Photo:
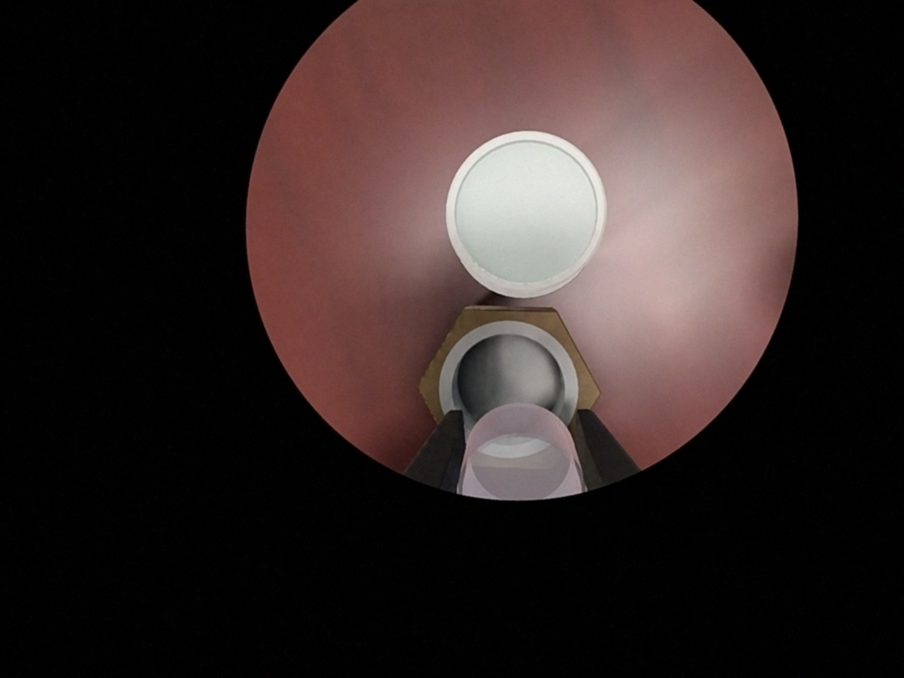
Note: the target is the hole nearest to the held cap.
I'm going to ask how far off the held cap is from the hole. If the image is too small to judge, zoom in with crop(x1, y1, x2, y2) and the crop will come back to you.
crop(340, 290, 660, 610)
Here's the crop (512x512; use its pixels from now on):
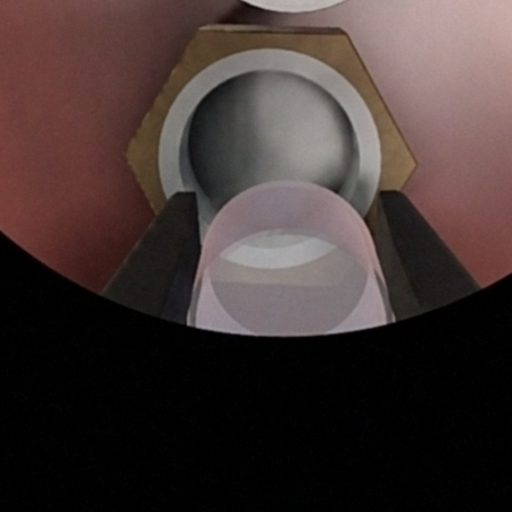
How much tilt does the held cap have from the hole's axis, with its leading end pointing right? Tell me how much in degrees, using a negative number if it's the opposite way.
-0.7
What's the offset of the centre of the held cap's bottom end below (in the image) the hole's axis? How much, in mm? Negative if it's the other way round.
13.7
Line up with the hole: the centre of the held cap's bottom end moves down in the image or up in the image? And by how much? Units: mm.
Up, 13.7 mm
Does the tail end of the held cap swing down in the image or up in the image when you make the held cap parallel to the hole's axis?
Up
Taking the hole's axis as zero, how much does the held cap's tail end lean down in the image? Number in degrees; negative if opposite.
3.3
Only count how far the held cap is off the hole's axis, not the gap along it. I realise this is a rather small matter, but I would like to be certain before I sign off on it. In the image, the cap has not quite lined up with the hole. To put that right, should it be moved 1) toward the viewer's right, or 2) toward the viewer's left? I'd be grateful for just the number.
2
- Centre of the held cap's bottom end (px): [287, 264]
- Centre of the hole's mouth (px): [268, 159]
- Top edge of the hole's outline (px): [269, 69]
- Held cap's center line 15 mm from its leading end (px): [289, 301]
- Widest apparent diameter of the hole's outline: 182 px
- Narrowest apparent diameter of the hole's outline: 178 px
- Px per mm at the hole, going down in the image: 6.5
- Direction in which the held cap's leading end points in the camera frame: [0.09, -0.14, 0.99]
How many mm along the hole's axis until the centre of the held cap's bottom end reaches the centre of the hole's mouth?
Hard to tell from nearly end-on: probably 0 to 13 mm. A side view would help.
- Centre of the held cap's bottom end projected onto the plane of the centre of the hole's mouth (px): [287, 248]
